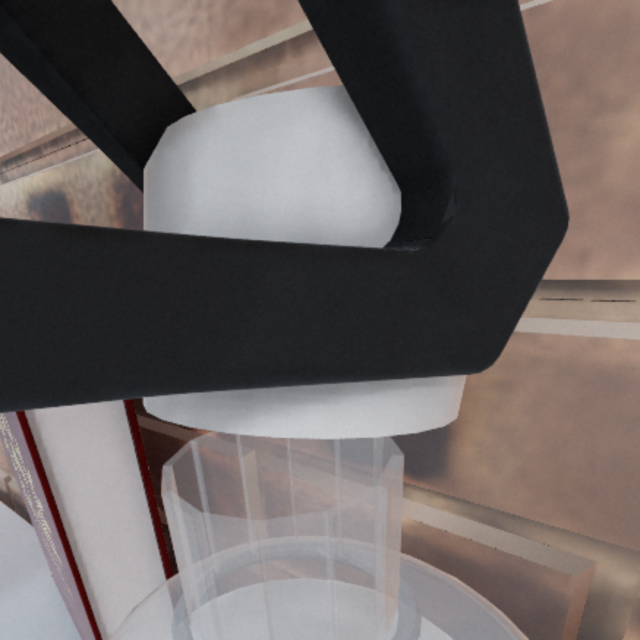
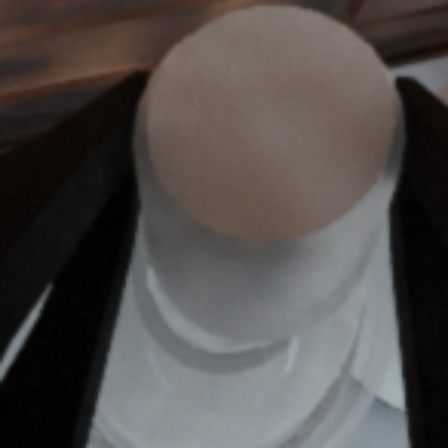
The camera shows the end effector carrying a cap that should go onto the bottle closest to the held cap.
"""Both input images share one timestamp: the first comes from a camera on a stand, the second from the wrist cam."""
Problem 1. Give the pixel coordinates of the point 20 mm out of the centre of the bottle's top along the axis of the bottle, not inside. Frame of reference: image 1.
[258, 311]
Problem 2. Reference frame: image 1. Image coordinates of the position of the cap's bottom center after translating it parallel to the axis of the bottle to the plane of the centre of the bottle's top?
[296, 460]
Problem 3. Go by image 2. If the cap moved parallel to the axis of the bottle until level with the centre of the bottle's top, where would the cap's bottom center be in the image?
[257, 216]
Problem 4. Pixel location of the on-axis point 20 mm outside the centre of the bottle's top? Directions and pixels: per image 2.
[257, 209]
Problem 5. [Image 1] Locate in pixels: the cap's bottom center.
[291, 403]
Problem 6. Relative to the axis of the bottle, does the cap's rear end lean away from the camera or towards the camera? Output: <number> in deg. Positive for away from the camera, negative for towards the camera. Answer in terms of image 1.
11.0
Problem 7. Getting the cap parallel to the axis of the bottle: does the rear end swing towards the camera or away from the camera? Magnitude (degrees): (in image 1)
Towards, 11.0°
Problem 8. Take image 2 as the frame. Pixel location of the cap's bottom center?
[263, 207]
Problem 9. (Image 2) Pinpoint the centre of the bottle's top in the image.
[244, 231]
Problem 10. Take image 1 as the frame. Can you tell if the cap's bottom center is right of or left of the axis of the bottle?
Right
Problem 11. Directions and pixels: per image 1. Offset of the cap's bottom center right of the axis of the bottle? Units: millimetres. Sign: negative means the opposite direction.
3.0
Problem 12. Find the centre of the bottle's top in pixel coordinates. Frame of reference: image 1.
[273, 460]
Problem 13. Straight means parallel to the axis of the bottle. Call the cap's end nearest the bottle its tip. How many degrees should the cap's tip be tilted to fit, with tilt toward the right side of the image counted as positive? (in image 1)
9.3°
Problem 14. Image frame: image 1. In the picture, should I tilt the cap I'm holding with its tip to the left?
No
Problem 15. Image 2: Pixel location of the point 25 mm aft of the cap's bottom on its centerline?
[269, 128]
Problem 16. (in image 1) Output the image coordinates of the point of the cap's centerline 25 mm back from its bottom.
[311, 176]
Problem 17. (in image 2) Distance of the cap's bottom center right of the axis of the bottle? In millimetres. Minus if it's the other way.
2.1
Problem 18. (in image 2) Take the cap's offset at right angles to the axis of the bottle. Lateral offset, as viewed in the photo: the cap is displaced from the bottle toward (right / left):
Right
